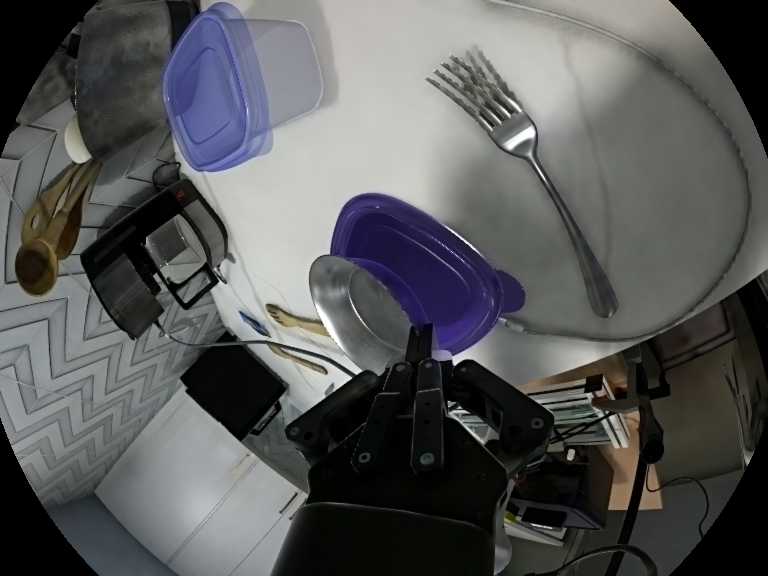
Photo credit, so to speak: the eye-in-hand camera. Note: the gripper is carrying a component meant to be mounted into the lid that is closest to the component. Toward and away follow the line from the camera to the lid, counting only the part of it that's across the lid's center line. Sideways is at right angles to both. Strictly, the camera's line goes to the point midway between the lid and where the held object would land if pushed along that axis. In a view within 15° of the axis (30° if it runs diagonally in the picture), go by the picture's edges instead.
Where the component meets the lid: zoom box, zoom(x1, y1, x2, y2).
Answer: zoom(220, 100, 550, 430)
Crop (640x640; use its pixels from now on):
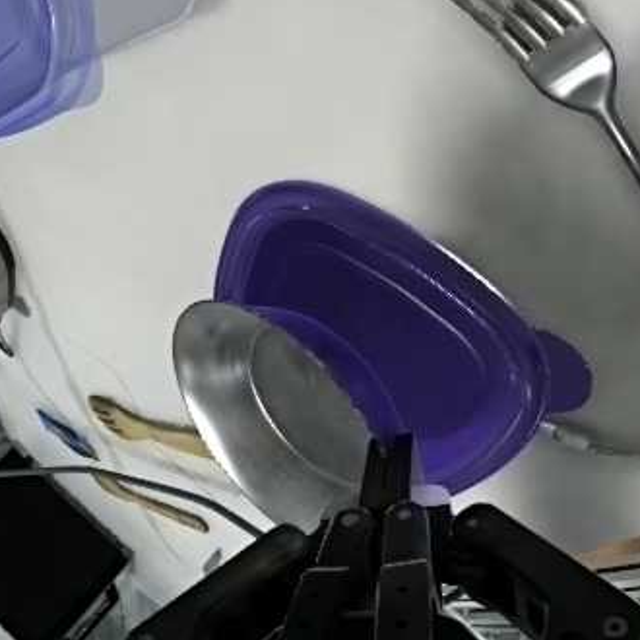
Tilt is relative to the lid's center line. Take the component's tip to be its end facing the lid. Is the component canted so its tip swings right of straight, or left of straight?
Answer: Right
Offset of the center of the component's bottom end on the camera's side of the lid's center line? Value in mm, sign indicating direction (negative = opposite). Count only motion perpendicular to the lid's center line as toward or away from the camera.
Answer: 6.4
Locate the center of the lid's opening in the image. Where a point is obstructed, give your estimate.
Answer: [345, 378]
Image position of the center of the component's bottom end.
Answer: [320, 408]
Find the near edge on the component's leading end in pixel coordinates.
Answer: [363, 353]
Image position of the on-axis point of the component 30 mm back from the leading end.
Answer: [271, 447]
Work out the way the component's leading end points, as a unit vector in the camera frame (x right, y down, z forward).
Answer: [0.67, -0.49, 0.56]
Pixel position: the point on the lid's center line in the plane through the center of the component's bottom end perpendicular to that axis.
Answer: [316, 415]
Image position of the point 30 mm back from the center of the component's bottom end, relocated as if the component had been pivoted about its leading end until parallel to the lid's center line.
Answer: [281, 456]
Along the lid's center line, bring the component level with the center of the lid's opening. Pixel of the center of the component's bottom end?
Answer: [350, 371]
